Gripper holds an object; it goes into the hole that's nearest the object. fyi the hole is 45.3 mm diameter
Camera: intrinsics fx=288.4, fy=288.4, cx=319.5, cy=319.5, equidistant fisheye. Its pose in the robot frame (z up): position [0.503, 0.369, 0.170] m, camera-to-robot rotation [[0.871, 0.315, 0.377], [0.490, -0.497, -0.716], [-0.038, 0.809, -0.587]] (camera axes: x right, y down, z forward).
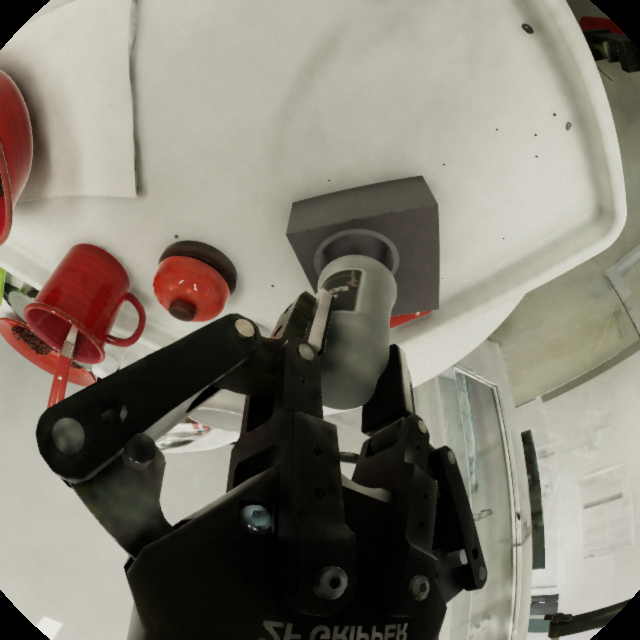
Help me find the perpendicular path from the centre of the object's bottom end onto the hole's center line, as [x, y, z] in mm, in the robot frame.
[0.3, 0.7, 0.0]
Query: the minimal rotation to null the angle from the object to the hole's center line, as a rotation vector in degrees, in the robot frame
[7, 16, 0]
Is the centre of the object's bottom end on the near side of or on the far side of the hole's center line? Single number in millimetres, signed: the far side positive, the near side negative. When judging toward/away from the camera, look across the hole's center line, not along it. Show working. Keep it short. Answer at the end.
Leading end at [357, 289], hole at [356, 263]
Gap along the axis ≈ 20.6 mm
Pushed straight in, it lands at [355, 264]
Its miss has a component of 0.5 px to the far side
Scale that way ≈ 1.21 px/mm
Offset = 0.5 / 1.21 = 0.4 mm
Answer: 0.4
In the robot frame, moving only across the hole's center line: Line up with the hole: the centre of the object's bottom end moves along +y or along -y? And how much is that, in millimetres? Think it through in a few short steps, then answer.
Move right ≈ 0.6 mm, along [0.79, 0.61, 0.00]
Move to the far side ≈ -0.4 mm, along [0.61, -0.79, 0.00]
y: 0.6 × 0.61 + -0.4 × -0.79 = 0.7 mm
Answer: +y, 0.7 mm
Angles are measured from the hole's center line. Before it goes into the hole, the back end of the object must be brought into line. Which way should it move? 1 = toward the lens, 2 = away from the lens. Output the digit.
2
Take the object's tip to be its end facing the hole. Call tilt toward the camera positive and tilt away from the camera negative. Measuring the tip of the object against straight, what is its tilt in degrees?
-15°
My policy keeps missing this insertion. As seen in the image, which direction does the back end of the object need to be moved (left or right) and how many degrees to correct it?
Right, 8 degrees
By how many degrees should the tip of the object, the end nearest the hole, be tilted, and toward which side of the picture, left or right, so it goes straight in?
8° to the left
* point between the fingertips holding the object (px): [350, 333]
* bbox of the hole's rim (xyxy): [319, 233, 393, 288]
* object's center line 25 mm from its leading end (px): [351, 317]
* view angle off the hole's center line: 43°
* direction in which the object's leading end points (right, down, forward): [0.21, -0.63, 0.75]
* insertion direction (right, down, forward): [0.04, -0.81, 0.59]
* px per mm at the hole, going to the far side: 1.2
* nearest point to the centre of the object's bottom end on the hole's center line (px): [358, 288]
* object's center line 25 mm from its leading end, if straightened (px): [359, 326]
